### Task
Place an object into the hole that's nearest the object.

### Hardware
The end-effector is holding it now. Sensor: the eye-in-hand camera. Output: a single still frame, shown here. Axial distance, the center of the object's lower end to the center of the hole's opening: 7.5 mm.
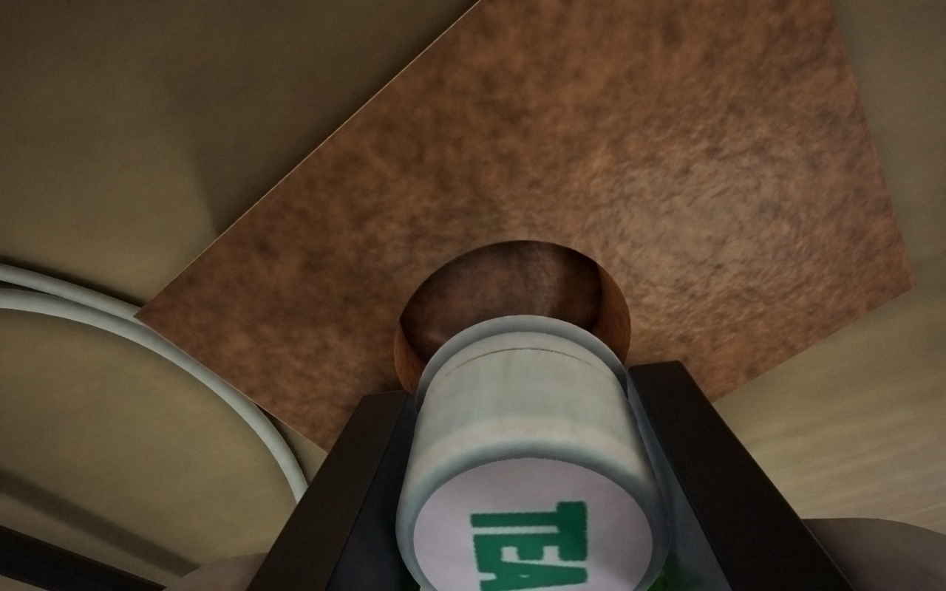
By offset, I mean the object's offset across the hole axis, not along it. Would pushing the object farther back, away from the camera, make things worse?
Yes

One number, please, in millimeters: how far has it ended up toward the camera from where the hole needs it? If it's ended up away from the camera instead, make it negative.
-5.6 mm

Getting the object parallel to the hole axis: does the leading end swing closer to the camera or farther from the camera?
Closer

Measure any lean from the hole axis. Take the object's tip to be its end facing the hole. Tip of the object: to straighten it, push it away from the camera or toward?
Toward

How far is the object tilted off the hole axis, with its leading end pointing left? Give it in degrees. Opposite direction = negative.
-7

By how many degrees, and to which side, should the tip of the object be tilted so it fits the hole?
7° to the left

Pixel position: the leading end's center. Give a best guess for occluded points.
(522, 411)

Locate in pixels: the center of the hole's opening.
(514, 351)

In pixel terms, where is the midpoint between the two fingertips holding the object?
(527, 439)

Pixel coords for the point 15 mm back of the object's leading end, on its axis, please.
(527, 487)

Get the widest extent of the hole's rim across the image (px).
240

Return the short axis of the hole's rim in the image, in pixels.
195

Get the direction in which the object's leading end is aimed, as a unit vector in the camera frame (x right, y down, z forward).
[0.06, -0.40, 0.92]

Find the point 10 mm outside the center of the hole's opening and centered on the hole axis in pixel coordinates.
(525, 392)

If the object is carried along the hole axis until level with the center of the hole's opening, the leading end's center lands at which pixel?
(514, 379)

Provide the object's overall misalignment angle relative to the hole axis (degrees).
10
